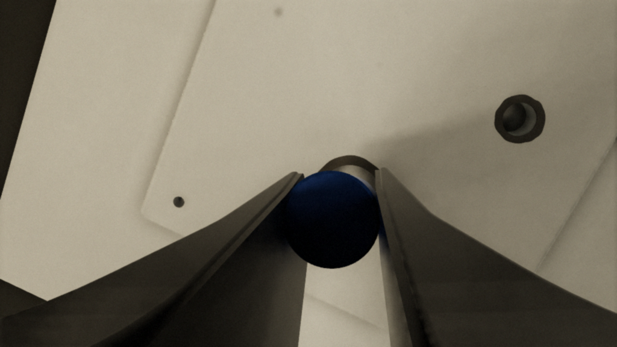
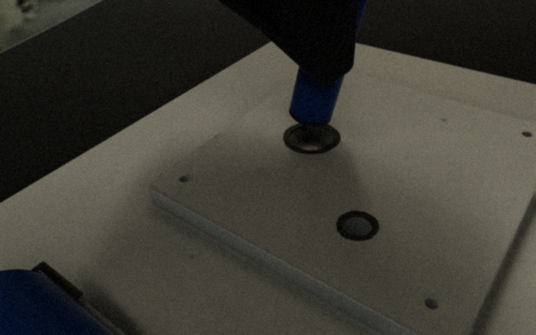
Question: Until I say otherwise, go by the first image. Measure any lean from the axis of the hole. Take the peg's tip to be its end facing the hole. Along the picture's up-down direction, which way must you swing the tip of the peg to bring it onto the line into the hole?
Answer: Upward
